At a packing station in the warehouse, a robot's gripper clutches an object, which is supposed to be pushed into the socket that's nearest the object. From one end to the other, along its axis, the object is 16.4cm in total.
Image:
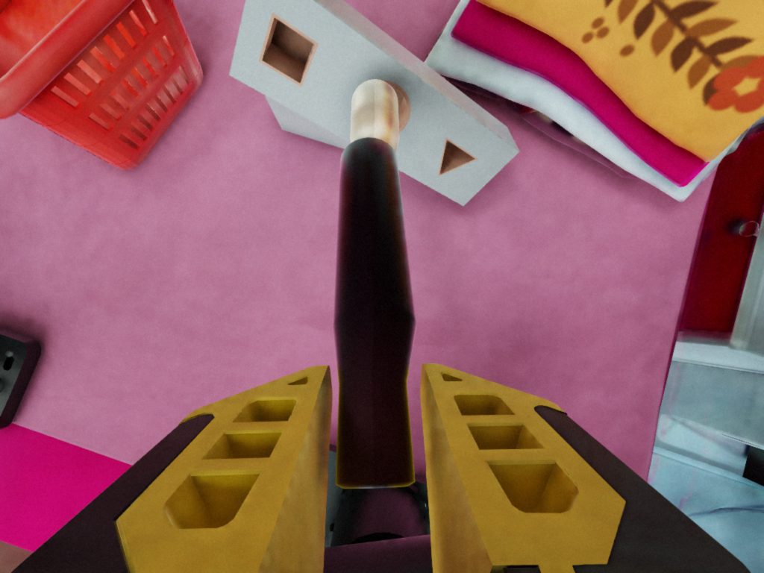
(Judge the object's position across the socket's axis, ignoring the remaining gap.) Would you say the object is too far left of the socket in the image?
Yes
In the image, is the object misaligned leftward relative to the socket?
Yes
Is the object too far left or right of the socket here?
left
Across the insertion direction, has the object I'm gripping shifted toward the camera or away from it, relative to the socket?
It has shifted toward the camera.
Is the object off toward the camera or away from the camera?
toward the camera
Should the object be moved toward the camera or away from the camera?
away from the camera
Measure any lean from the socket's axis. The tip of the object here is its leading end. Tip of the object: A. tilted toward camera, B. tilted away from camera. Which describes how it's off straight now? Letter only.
A
